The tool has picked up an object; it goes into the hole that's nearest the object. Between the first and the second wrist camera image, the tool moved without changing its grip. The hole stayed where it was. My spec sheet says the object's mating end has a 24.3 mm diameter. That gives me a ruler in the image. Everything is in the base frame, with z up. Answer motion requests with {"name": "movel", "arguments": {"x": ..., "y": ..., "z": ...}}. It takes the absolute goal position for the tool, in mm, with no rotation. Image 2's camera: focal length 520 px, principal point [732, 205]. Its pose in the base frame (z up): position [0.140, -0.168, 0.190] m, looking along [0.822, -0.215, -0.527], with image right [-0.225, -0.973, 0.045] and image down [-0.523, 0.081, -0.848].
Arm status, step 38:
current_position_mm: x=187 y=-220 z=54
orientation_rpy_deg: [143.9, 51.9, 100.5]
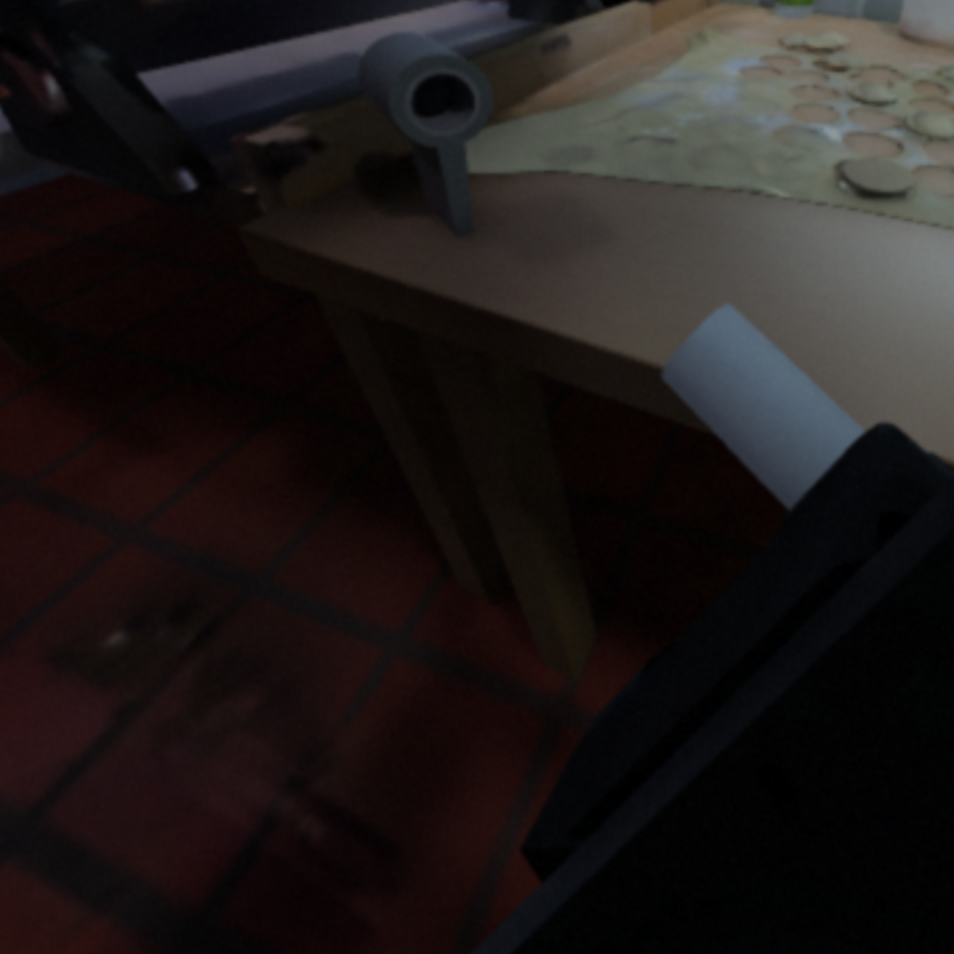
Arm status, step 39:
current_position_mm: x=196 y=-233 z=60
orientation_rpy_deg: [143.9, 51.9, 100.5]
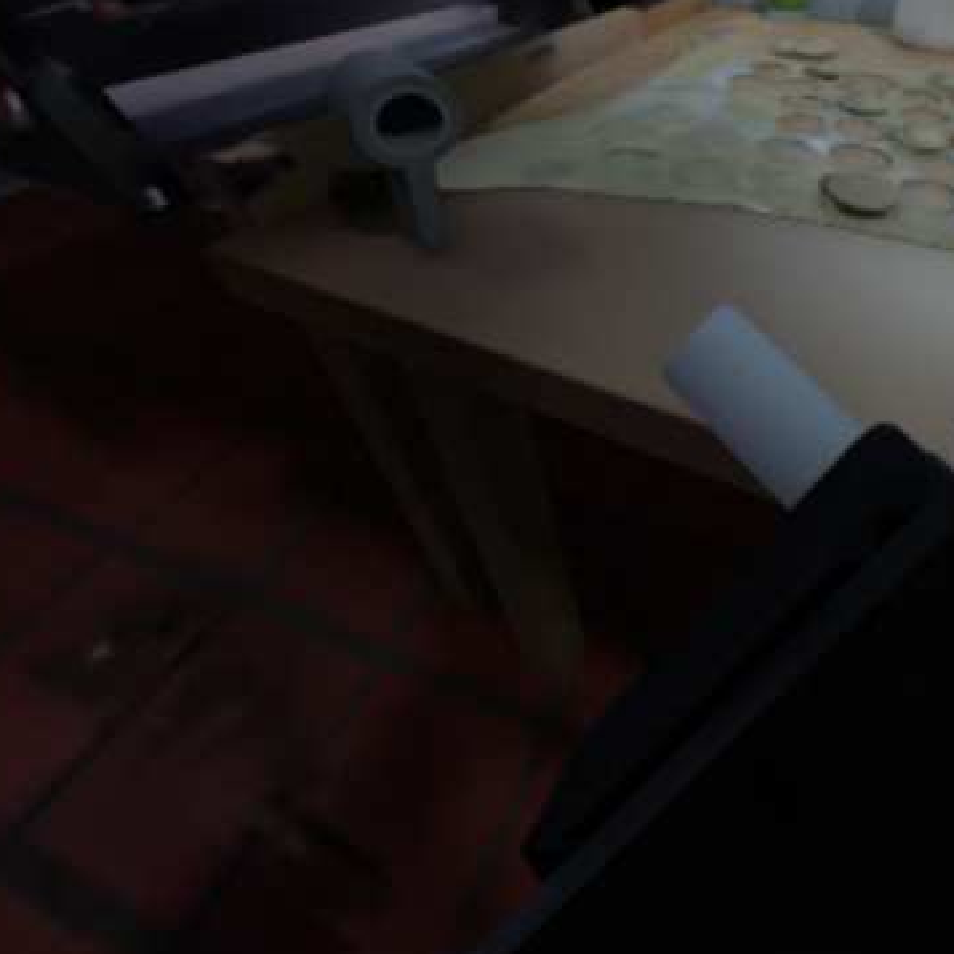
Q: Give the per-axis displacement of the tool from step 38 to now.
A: x=9 y=-13 z=6
